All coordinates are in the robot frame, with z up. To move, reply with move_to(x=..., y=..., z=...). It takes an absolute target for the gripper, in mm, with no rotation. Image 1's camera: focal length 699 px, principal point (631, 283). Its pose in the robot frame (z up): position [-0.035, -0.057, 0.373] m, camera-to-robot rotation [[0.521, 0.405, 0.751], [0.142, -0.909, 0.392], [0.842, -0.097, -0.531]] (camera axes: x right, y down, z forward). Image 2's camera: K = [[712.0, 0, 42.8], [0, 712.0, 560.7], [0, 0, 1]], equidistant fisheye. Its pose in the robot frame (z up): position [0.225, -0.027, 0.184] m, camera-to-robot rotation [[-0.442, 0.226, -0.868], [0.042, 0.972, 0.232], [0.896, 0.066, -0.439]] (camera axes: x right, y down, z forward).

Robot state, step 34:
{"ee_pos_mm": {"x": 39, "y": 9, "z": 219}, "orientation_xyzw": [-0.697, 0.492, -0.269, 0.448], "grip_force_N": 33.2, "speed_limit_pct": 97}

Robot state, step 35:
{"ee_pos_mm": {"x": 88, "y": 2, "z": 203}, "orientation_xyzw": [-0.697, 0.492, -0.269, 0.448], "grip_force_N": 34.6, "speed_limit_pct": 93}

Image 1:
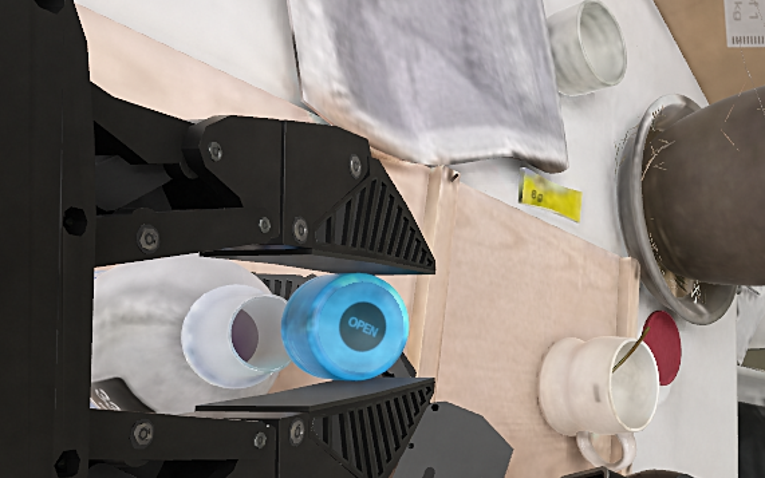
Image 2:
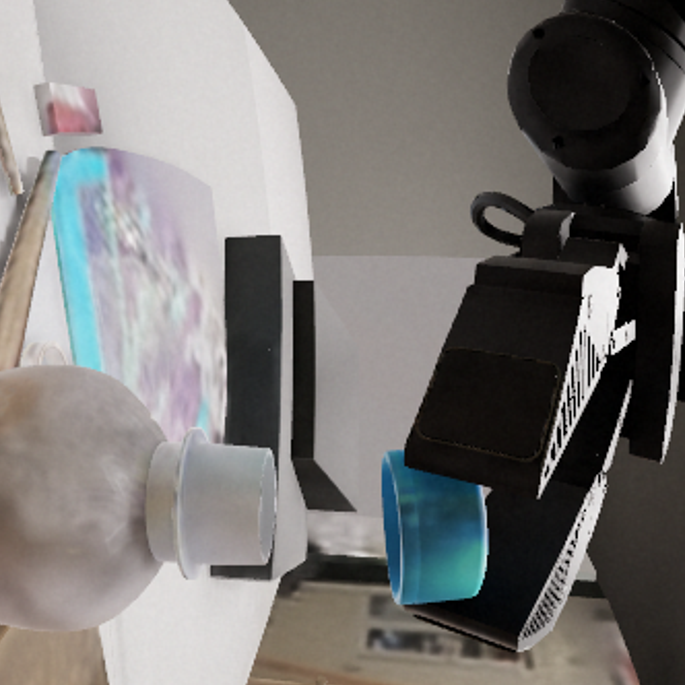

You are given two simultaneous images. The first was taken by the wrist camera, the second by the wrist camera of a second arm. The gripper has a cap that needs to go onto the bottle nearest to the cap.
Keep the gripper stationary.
move_to(x=88, y=2, z=203)
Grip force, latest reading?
34.6 N
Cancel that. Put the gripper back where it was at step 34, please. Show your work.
Now at {"x": 88, "y": 2, "z": 203}
Move by {"x": -49, "y": 7, "z": 16}
x: 88 - 49 = 39
y: 2 + 7 = 9
z: 203 + 16 = 219
Answer: move_to(x=39, y=9, z=219)
